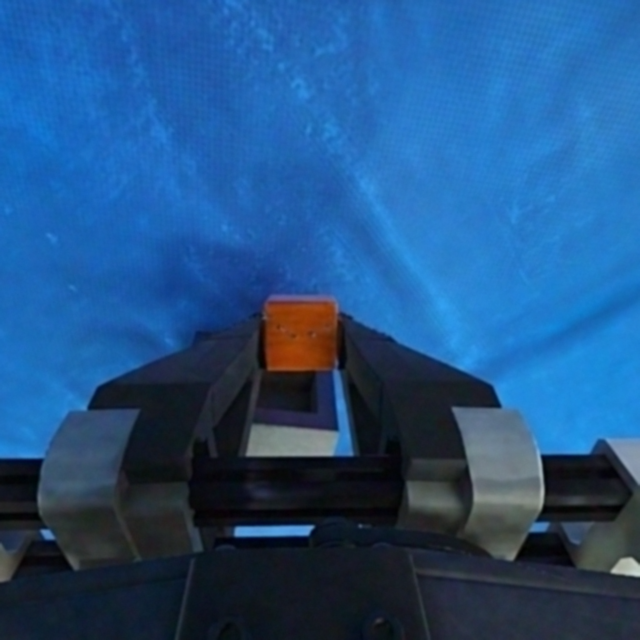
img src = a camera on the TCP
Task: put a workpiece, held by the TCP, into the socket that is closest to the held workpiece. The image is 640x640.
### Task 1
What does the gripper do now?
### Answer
Swing the workpiece's tail end 11° right and 25° to the near side, pivoting on its leading end. Roll it 3° counterclockwise, as seen from its tail end. Move the workpiece 3.9 mm left and 7.0 mm to the far side. Then guide it straight in.

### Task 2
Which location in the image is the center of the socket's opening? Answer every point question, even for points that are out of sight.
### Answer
[286, 387]

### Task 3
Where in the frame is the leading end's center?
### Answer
[301, 361]

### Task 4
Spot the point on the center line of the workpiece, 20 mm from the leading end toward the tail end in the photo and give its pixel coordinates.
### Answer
[301, 310]

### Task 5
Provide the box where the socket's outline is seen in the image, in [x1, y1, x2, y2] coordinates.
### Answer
[251, 363, 318, 413]

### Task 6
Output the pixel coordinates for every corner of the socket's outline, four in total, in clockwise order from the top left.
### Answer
[256, 363], [316, 370], [318, 413], [251, 407]

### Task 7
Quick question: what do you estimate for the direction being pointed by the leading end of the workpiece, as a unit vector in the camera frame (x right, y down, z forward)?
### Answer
[-0.01, 0.99, 0.15]

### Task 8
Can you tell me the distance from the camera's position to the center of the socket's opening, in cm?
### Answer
18.5 cm

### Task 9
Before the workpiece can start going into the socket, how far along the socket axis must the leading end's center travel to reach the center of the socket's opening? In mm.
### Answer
21.1 mm

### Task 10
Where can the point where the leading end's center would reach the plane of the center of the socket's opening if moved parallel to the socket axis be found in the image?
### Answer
[292, 400]

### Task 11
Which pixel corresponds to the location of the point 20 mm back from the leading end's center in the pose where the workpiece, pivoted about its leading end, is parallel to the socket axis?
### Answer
[310, 319]
